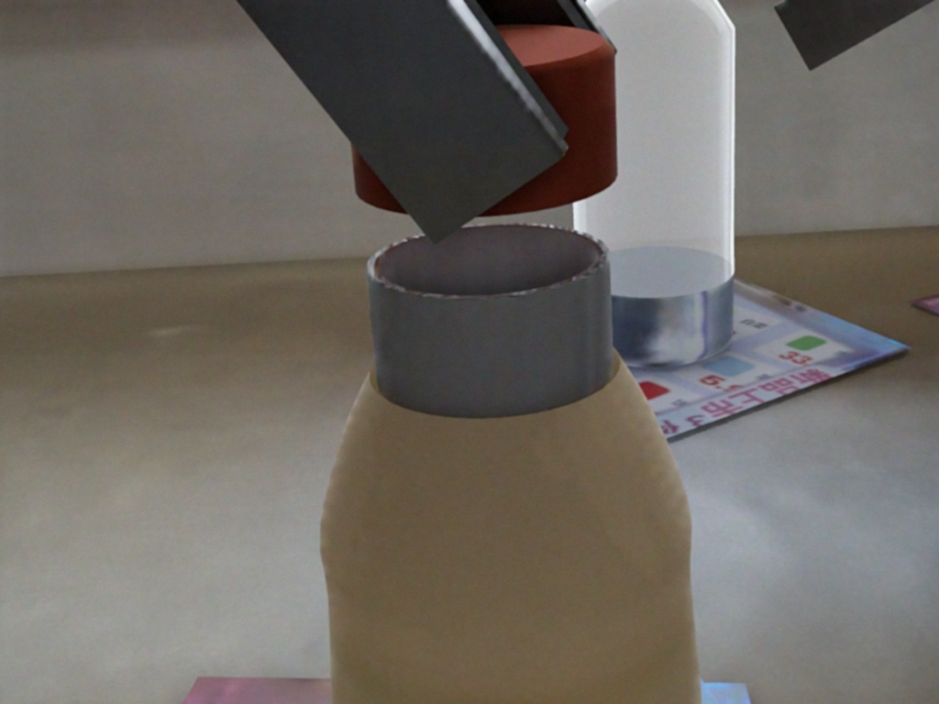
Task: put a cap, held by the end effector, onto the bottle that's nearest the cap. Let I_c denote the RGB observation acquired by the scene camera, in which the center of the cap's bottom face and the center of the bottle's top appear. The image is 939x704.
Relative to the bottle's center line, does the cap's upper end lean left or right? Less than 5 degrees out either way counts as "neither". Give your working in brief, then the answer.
Bottom at [485, 178]
10 mm back along its center line: [481, 113]
If it were straight, that would be at [481, 113]
The difference has a component of 0.3 px right
At about 6.69 px/mm, that's 0.3 / 6.69 = 0.0 mm
Its upper end leans asin(0.0 / 10) = 0° that way
=> neither

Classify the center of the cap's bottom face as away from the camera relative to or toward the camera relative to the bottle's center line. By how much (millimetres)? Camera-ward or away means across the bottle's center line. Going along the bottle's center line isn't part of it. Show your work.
Bottom at [485, 178], bottle at [487, 258]
Gap along the axis ≈ 8.8 mm
Pushed straight on, it lands at [489, 233]
Its miss has a component of 24.2 px away from the camera
Scale that way ≈ 2.02 px/mm
Offset = 24.2 / 2.02 = 12.0 mm
=> 12.0 mm away

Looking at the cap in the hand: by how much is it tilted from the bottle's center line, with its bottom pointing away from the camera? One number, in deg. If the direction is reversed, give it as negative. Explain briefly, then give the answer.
If it were straight, the cap would be seen about 75° from end-on
It's seen about 75° from end-on
Its upper end leans 75 - 75 = 0°
=> 0

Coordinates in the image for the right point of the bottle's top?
[610, 250]

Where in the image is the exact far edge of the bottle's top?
[484, 222]

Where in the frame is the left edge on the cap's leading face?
[355, 187]

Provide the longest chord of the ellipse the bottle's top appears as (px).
246

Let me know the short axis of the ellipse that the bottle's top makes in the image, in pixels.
77

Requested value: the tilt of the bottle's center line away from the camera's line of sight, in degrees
72

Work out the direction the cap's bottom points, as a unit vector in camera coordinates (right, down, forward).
[0.06, 0.92, 0.38]

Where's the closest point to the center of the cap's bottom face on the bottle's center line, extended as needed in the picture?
[483, 200]

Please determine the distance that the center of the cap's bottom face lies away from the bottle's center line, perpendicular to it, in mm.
11.9
